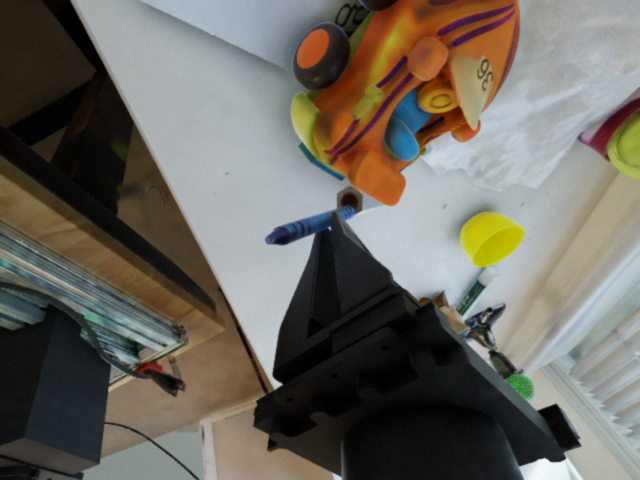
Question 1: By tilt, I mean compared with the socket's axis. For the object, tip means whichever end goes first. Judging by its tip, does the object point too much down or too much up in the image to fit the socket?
up

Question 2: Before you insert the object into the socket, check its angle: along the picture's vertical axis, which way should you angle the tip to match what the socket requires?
Down

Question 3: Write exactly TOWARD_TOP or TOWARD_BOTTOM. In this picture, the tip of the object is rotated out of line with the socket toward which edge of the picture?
TOWARD_TOP

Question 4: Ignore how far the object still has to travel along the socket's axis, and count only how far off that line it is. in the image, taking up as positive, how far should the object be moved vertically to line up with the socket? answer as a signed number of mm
+6.3 mm

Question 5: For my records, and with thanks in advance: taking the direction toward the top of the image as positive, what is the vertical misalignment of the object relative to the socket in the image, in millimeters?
-6.3 mm

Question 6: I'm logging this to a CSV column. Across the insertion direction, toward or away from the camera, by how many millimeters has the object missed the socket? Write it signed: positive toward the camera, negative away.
-1.1

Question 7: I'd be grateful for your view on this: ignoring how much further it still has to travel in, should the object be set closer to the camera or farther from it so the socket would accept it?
closer

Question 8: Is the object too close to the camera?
No.
